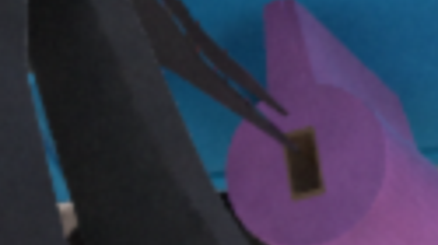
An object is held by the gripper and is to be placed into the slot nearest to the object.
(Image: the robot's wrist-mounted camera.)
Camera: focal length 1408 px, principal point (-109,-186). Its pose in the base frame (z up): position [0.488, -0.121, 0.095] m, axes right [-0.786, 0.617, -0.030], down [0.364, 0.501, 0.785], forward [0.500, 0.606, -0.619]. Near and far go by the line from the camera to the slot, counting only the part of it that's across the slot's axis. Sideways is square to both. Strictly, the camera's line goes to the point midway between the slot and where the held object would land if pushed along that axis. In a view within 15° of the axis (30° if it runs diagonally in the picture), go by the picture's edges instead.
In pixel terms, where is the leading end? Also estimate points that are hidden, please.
(292,132)

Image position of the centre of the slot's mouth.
(302,163)

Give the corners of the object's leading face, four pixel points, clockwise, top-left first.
(283,113), (289,111), (301,152), (295,154)

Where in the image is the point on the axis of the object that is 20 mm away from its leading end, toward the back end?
(210,67)

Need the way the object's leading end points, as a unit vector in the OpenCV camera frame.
[0.61, 0.49, 0.62]

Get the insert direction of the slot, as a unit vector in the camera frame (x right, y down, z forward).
[0.62, 0.50, 0.61]

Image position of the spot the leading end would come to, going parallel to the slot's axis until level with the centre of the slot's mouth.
(301,140)

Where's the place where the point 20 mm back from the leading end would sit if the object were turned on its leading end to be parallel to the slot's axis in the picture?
(208,64)

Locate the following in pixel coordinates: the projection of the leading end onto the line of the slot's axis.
(293,155)

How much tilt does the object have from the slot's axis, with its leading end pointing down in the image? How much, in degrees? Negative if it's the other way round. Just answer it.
0

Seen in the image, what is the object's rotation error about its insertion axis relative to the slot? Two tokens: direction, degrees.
anticlockwise 7

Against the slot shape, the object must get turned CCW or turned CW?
CW

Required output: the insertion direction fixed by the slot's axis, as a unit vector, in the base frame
[0.00, 1.00, 0.00]

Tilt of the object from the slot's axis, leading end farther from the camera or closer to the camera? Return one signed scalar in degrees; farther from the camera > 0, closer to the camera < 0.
1

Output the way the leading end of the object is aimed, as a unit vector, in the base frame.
[0.01, 1.00, -0.02]

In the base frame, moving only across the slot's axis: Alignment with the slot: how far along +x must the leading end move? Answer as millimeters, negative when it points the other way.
0.3

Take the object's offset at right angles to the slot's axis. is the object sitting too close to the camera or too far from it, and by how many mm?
too far from the camera, 1.9 mm

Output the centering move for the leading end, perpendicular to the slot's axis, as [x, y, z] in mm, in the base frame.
[0.3, 0.0, 2.7]
